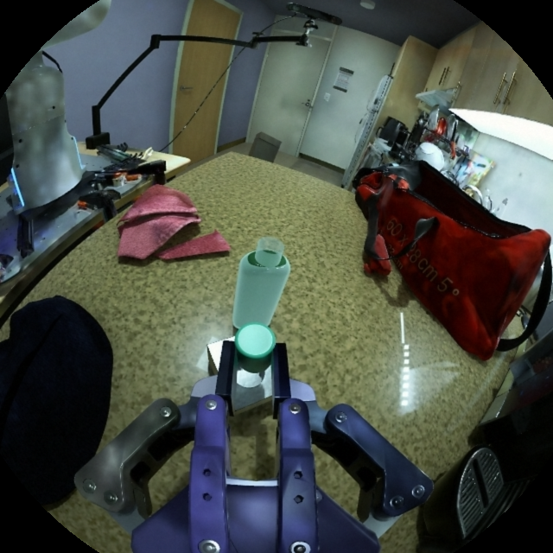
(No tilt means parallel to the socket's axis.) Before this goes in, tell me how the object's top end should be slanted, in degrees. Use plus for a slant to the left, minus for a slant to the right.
-7.8°

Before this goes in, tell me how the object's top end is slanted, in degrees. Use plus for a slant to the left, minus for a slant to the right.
+7.8°

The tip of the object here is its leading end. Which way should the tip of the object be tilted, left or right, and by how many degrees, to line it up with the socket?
Left, 7.8 degrees

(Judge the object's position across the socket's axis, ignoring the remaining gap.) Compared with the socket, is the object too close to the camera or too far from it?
Too close

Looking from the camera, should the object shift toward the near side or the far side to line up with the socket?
Far side
